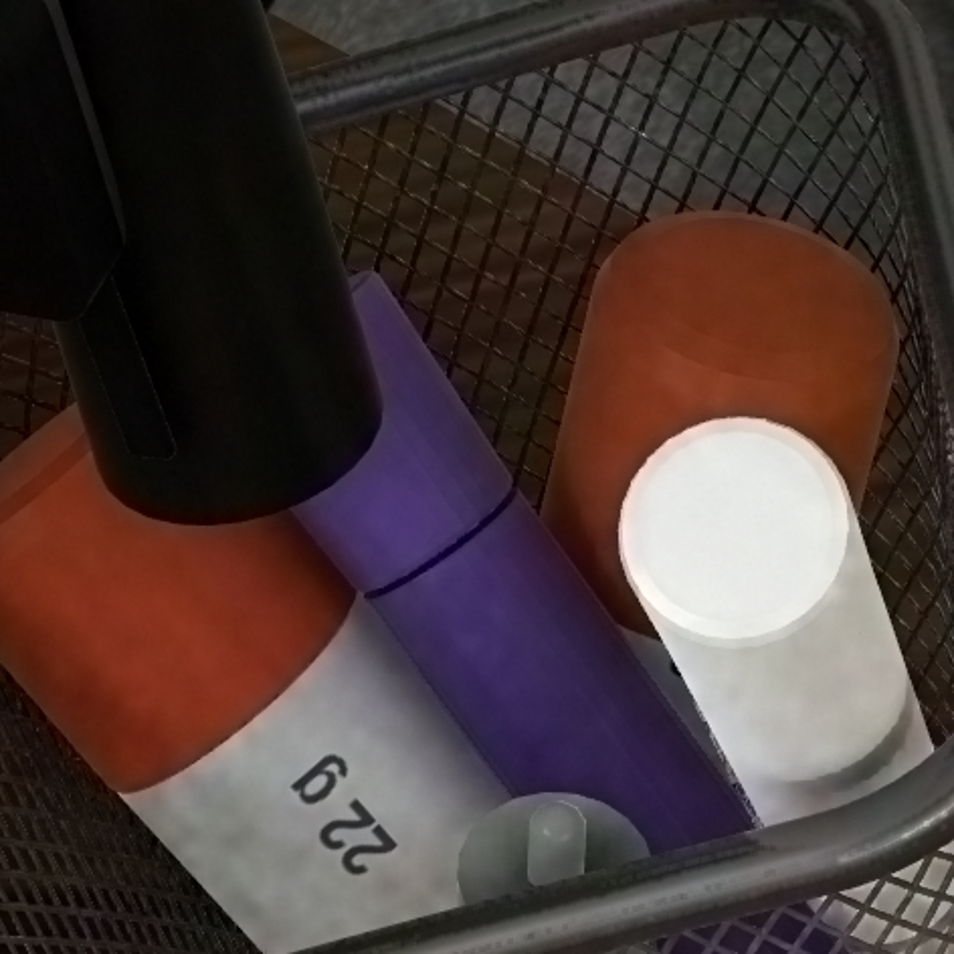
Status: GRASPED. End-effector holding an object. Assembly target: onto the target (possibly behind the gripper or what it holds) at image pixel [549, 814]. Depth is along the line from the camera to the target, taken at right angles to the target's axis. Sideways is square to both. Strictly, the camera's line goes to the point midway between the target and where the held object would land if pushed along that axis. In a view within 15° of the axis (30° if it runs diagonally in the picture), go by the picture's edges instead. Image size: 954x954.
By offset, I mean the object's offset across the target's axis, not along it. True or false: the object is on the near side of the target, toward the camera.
False

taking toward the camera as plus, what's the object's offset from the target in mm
-4.4 mm

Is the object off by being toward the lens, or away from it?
Away from the lens, 4.4 mm.

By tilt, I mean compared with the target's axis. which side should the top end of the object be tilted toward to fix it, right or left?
left

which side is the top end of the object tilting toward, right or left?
right

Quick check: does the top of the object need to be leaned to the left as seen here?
Yes.

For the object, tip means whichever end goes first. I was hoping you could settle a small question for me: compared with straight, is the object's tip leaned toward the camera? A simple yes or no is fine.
Yes

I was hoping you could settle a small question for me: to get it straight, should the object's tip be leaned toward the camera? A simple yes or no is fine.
No

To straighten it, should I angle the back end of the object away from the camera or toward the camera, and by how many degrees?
Toward the camera, 2.5 degrees

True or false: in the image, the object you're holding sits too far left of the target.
True
